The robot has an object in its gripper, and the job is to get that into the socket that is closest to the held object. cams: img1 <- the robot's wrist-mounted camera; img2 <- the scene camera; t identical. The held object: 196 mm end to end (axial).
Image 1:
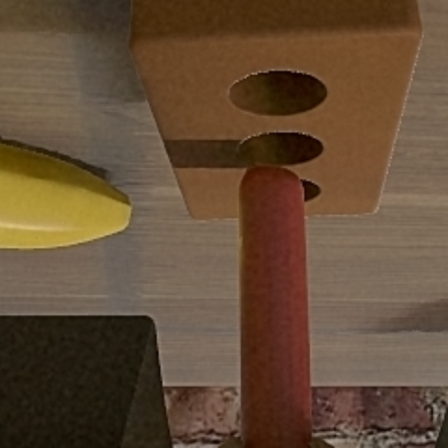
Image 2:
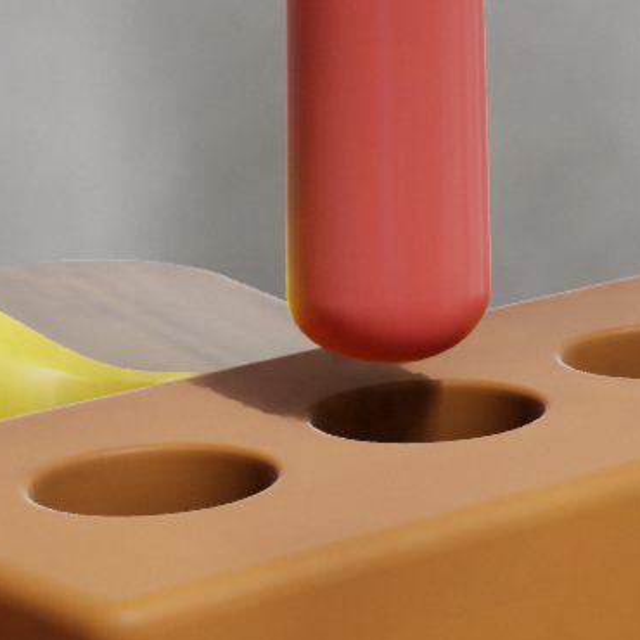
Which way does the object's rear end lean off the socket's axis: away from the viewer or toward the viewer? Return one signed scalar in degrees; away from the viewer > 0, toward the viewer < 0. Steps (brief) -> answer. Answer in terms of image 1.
If it were straight, the object would be seen about 68° from end-on
It's seen about 64° from end-on
Its rear end leans 68 - 64 = 4° toward the viewer, so its leading end points away from the viewer
So: -4
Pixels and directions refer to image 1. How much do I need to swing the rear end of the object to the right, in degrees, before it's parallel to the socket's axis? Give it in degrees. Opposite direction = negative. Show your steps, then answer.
Leading end at [270, 170]
30 mm back along its center line: [262, 301]
If it were straight, that would be at [275, 304]
The difference has a component of 12.6 px to the left
At about 4.75 px/mm, that's 12.6 / 4.75 = 2.7 mm
Its rear end leans asin(2.7 / 30) = 5° that way, so its leading end points to the right
So: 5
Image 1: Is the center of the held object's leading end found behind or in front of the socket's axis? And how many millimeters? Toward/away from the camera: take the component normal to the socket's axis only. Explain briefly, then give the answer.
Image 1: leading end at [270, 170], socket at [280, 149]
Image 2: leading end at [390, 361], socket at [427, 411]
Let g be the gap along the axis, d the offset away from image 1's camera, and s the offset to the right in image 1
s ≈ -2.5 mm
In image 1 it looks 4.7 mm out along the axis: 0.91 g + 0.4 d = 4.7
In image 2 it looks -2.9 mm across the axis (right is positive): -0.8 d + 0.6 s = -2.9
Solving: g = 4.4 mm, d = 1.7 mm
So: Behind, 1.7 mm
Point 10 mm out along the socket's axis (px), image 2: [422, 296]
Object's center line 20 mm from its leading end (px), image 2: [379, 124]
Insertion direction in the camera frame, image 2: [0.03, 0.96, 0.27]
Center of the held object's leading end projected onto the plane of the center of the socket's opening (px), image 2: [392, 410]
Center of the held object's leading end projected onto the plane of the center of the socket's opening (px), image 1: [269, 153]
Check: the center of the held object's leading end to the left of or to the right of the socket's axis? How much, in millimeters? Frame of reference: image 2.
Left, 2.9 mm
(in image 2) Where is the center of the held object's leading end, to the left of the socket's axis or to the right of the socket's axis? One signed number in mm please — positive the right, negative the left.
-2.9
